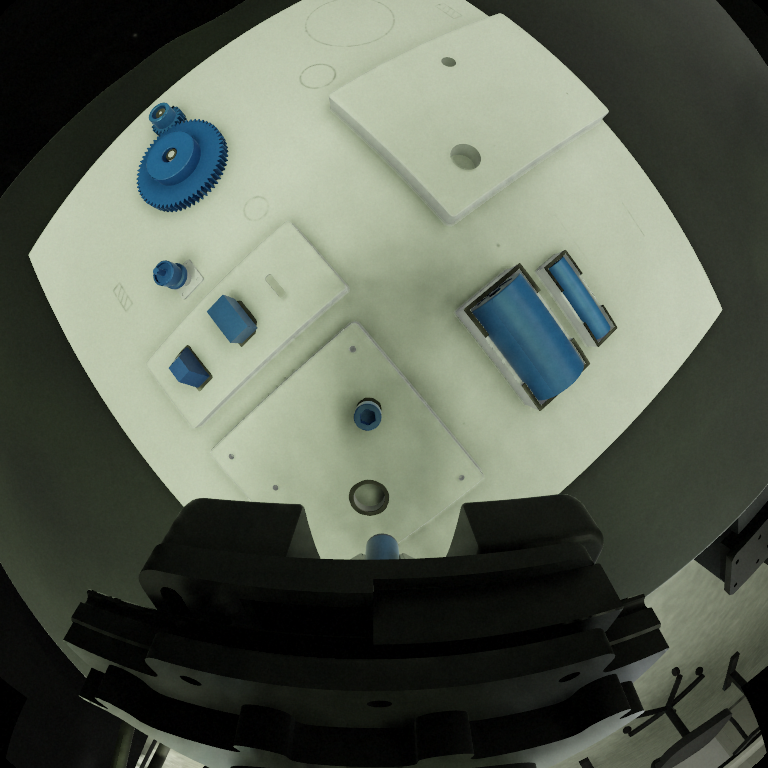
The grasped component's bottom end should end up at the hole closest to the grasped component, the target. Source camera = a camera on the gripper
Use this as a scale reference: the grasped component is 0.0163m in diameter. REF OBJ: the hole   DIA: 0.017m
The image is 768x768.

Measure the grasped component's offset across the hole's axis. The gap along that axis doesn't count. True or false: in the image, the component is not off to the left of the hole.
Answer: True
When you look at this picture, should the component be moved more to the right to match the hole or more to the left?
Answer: left
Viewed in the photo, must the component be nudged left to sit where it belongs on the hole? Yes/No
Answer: Yes
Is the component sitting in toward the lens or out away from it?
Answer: out
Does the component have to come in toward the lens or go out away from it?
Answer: in
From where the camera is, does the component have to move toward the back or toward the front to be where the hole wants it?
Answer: front
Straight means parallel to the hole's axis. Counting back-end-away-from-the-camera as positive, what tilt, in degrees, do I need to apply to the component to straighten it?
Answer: 5 degrees
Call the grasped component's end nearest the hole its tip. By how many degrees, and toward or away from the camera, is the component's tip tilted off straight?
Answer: 5 degrees, away from the camera.
